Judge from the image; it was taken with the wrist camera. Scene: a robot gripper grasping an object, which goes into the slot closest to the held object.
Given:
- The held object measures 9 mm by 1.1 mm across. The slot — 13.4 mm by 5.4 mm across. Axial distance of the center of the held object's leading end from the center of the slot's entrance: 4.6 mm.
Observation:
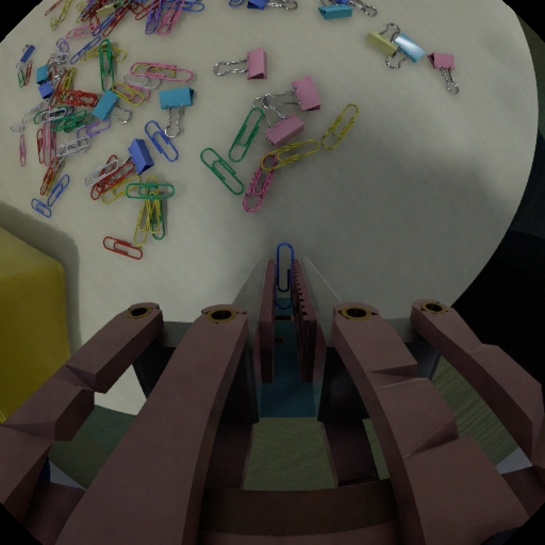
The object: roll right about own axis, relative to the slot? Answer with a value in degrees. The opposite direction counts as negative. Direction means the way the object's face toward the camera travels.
-7

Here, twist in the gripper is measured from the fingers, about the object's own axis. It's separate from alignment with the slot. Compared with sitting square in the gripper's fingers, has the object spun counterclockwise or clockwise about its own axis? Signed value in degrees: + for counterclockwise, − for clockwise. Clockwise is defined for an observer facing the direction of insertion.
-8

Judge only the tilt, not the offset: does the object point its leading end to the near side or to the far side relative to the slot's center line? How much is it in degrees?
Far side, 10°

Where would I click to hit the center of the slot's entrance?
(278, 317)

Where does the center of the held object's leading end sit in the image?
(283, 309)

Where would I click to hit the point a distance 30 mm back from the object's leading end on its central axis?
(283, 250)

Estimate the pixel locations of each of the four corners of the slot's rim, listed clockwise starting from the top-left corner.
(265, 315), (292, 315), (292, 320), (264, 320)

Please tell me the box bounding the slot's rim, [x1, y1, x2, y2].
[264, 315, 292, 320]

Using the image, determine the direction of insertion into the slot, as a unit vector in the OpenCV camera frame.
[0.01, 0.96, 0.28]

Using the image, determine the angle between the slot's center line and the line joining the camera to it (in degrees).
63°

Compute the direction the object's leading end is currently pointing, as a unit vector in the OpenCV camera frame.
[0.02, 0.90, 0.44]

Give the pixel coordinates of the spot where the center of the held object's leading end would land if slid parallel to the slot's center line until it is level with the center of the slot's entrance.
(283, 317)
